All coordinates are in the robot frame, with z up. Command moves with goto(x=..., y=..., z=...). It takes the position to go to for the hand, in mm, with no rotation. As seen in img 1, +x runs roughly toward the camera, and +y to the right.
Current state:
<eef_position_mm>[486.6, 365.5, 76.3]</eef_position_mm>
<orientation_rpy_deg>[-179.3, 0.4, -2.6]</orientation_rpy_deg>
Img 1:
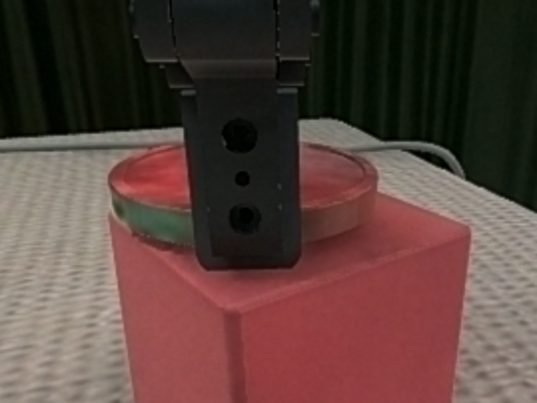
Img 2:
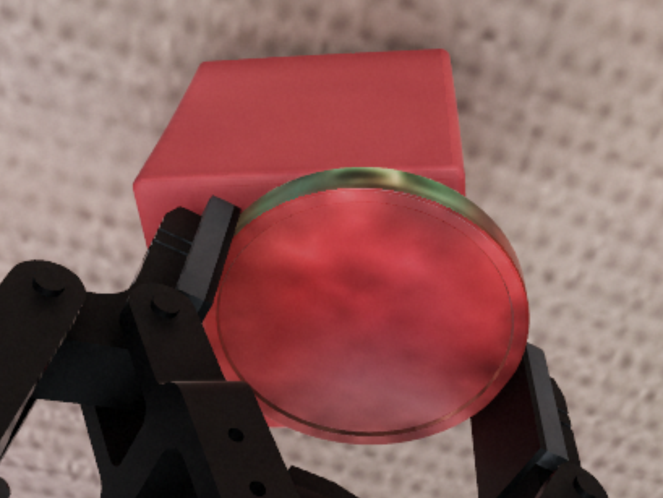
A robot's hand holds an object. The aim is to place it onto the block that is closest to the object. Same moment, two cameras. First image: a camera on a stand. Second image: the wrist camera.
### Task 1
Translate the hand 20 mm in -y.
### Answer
goto(x=486.6, y=345.5, z=76.3)
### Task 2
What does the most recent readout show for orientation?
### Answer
[-179.3, 0.4, -2.6]
